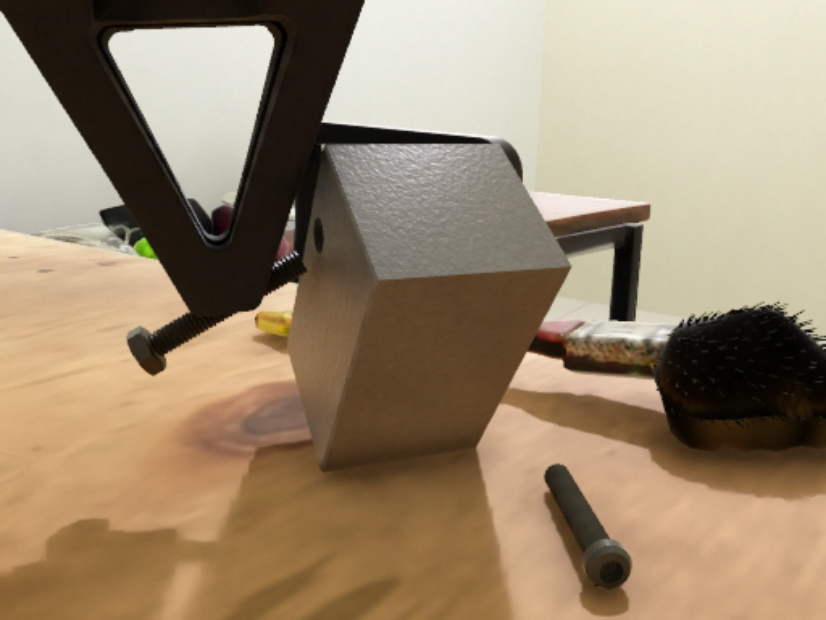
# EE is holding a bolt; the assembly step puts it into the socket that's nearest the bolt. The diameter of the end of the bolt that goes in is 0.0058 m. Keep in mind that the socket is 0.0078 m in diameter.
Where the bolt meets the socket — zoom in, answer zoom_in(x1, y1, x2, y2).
zoom_in(230, 190, 400, 360)
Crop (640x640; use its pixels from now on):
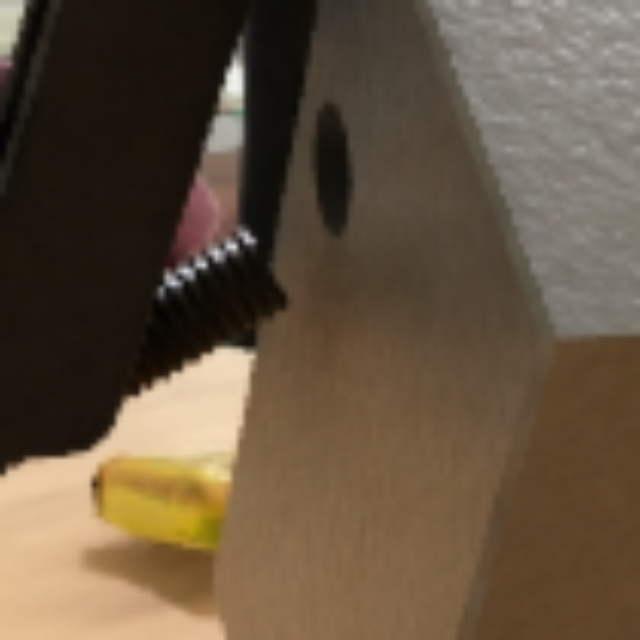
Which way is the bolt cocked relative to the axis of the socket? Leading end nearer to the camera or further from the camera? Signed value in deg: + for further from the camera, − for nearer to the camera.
-13.3
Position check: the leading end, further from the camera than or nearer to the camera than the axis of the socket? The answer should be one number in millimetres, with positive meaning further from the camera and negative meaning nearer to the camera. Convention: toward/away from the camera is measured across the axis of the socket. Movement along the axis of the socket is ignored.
6
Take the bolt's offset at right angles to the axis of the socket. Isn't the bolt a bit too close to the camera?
No
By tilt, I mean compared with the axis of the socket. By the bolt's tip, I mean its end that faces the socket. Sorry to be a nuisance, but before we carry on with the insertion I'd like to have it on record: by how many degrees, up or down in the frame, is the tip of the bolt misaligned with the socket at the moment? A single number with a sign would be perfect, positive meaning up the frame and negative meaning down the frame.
+26.9°
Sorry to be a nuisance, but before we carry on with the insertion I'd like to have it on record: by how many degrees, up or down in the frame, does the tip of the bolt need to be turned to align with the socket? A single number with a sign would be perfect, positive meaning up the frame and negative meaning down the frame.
-26.9°
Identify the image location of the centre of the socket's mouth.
[331, 168]
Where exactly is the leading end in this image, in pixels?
[268, 266]
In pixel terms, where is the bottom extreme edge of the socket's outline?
[336, 238]
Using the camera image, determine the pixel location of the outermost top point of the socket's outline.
[327, 99]
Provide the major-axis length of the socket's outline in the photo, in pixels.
138
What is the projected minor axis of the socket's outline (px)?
37
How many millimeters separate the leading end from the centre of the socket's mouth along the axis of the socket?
3 mm
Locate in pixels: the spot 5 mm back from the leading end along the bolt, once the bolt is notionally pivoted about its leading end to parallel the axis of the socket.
[184, 271]
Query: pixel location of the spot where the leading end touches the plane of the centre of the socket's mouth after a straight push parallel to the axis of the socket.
[310, 263]
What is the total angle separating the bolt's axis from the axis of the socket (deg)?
29.8
